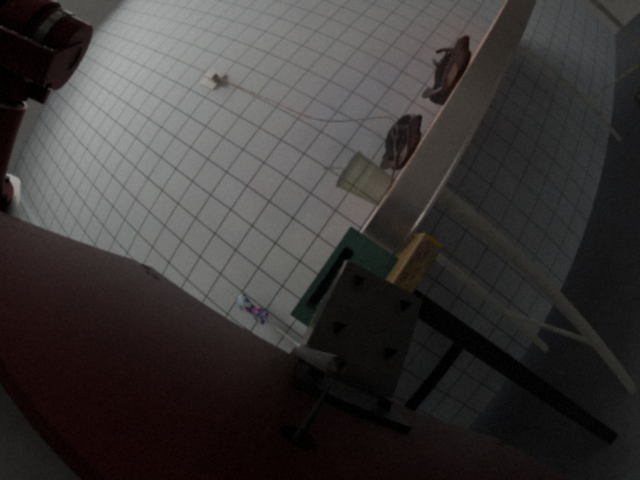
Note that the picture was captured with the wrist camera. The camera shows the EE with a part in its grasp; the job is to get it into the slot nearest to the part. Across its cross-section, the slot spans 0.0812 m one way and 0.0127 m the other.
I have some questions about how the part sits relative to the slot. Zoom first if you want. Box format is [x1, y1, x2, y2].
[230, 230, 380, 380]
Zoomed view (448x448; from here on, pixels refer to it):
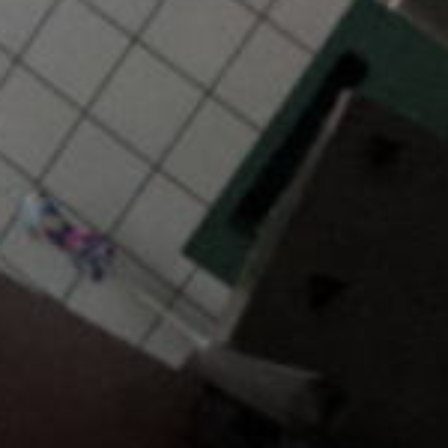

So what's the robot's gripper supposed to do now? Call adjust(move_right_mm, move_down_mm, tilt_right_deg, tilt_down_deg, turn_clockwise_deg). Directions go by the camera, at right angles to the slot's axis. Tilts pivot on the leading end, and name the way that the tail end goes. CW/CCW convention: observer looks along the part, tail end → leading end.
adjust(-4.3, -11.5, 4, -11, 6)
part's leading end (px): (305, 190)
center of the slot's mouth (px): (298, 146)
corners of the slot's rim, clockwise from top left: (345, 46), (374, 66), (251, 243), (223, 224)
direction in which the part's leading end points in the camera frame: [0.15, -0.14, 0.98]
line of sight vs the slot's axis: 5.8 degrees
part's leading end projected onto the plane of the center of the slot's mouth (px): (309, 177)
